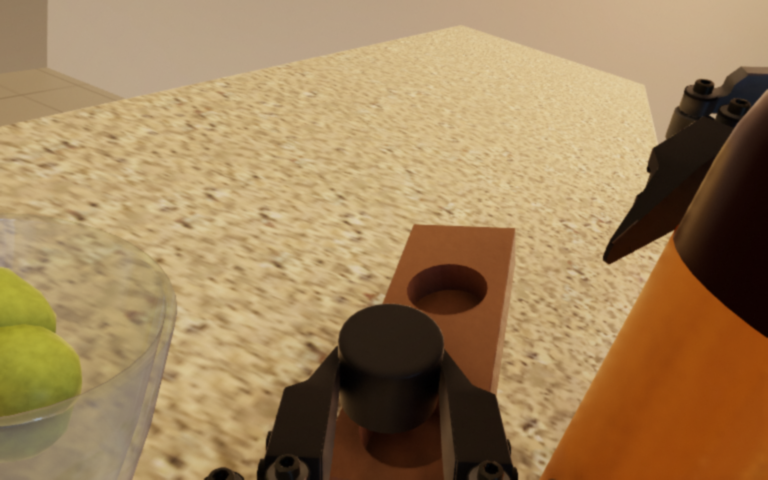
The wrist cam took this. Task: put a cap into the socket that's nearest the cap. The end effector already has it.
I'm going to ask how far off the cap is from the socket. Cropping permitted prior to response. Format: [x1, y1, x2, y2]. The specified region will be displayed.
[250, 210, 520, 480]
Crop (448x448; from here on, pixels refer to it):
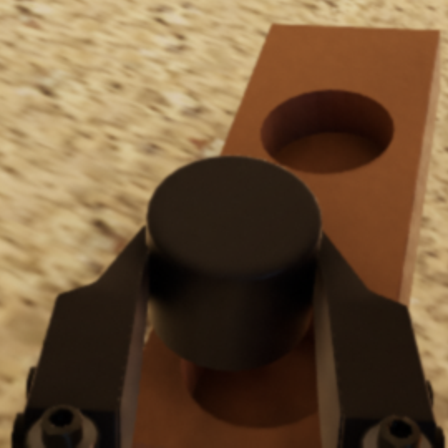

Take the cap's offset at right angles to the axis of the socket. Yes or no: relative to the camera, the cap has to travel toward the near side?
Yes

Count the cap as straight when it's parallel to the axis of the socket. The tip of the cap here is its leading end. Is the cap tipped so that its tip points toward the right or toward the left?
Its tip points toward the left.

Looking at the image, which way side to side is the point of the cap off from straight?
Left

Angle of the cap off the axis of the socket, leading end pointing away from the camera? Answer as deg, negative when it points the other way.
2

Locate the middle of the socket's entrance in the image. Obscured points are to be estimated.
(264, 354)

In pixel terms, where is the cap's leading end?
(229, 302)

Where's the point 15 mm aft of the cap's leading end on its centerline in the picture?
(232, 246)

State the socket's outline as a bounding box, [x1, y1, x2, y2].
[180, 289, 350, 428]

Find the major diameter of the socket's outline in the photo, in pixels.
170

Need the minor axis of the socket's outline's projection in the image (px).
137

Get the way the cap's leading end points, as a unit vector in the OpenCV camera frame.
[-0.03, 0.82, 0.57]

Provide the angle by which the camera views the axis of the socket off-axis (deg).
40

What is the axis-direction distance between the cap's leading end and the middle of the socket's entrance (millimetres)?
14

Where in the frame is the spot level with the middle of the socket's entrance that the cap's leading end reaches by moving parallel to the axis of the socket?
(238, 352)

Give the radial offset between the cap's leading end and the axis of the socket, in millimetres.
5
